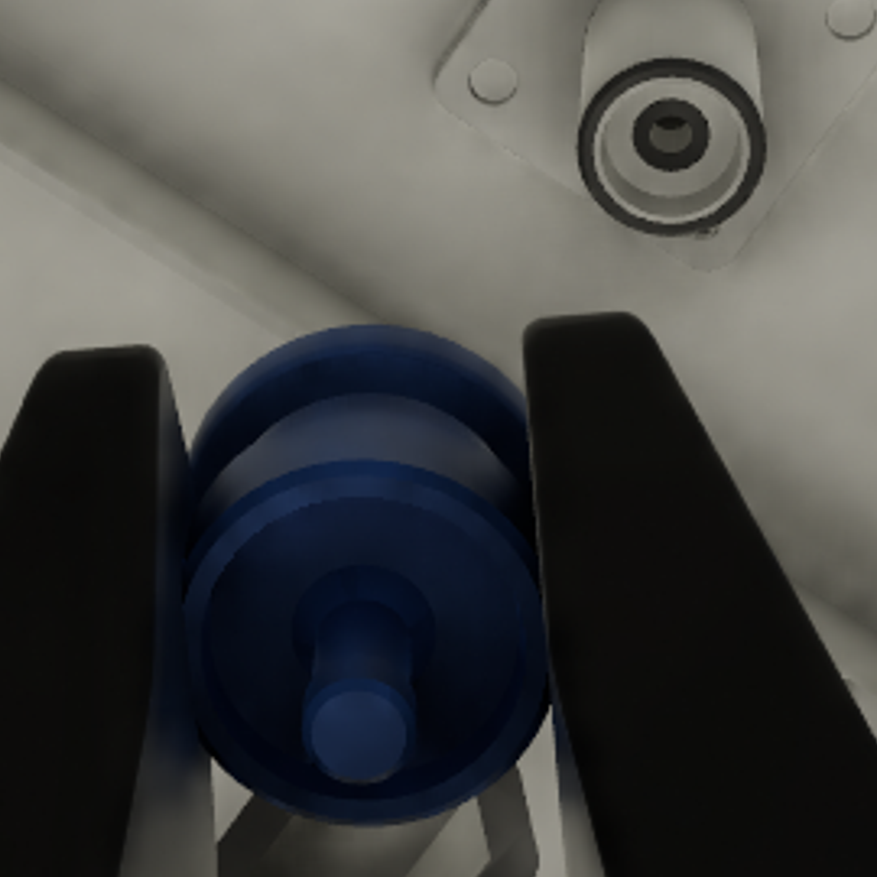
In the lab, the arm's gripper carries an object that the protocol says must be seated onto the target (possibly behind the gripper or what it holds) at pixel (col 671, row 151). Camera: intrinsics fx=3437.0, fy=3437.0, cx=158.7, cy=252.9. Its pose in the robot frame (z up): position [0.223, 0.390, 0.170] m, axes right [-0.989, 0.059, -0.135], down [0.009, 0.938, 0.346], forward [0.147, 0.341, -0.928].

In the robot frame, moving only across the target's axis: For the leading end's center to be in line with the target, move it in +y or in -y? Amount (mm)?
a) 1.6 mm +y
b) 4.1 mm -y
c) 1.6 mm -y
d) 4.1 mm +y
b
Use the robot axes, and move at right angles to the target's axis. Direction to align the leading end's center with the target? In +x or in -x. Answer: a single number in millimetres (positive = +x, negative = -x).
-11.3
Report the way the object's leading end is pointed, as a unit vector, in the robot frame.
[0.07, 0.08, -0.99]
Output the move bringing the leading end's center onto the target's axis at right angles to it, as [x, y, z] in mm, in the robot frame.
[-11.3, -4.1, 0.0]
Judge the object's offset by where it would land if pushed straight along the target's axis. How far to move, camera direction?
5.3 mm toward the camera.
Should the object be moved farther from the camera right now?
No
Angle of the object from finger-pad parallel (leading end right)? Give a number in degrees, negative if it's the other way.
-0.1
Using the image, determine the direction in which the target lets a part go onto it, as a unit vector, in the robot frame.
[0.00, 0.00, -1.00]
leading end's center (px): (371, 501)
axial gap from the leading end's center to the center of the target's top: 28.7 mm
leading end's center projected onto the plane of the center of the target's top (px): (420, 240)
